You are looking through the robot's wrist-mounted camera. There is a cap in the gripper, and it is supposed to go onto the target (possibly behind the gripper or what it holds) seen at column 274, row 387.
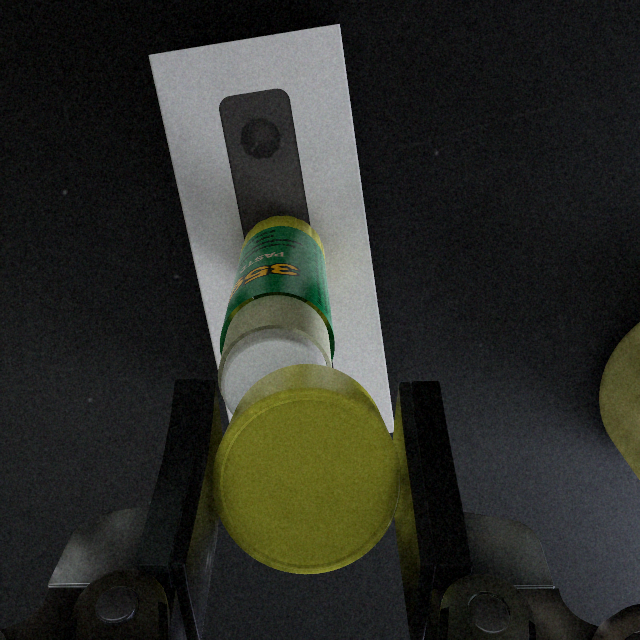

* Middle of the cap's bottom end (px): (307, 441)
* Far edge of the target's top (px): (274, 435)
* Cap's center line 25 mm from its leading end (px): (307, 476)
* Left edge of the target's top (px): (220, 386)
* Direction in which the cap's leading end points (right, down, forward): [-0.02, -0.07, 1.00]
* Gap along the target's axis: 28.3 mm
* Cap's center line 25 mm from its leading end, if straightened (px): (308, 517)
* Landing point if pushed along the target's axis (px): (305, 379)
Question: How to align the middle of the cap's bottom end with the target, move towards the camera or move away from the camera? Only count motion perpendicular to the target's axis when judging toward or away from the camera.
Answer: Away
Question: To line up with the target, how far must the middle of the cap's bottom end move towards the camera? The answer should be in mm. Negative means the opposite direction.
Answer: -2.3
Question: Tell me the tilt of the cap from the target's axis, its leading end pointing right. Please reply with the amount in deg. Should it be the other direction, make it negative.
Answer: 1.1
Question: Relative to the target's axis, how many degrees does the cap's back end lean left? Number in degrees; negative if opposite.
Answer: 1.1
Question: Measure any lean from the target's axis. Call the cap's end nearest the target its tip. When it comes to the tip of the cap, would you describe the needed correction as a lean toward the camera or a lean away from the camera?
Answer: Toward
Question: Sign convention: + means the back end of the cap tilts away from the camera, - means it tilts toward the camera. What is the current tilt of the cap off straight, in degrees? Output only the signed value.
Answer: -16.5
